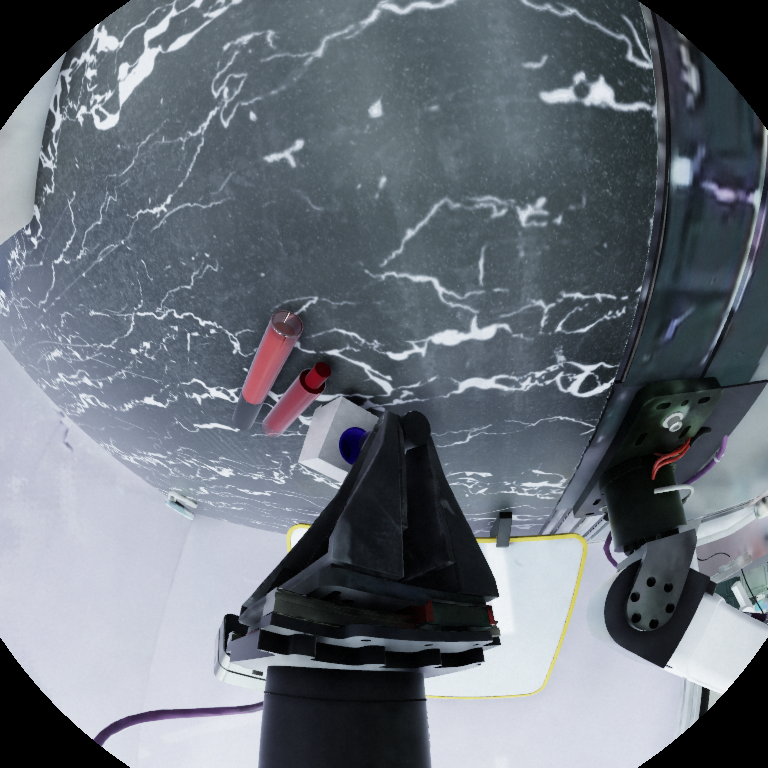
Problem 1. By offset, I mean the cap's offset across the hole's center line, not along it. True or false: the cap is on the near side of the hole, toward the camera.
False

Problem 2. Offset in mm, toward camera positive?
-8 mm

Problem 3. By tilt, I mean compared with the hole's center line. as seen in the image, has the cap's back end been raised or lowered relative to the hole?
it's been raised.

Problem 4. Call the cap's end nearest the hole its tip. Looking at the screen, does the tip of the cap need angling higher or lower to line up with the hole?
Higher
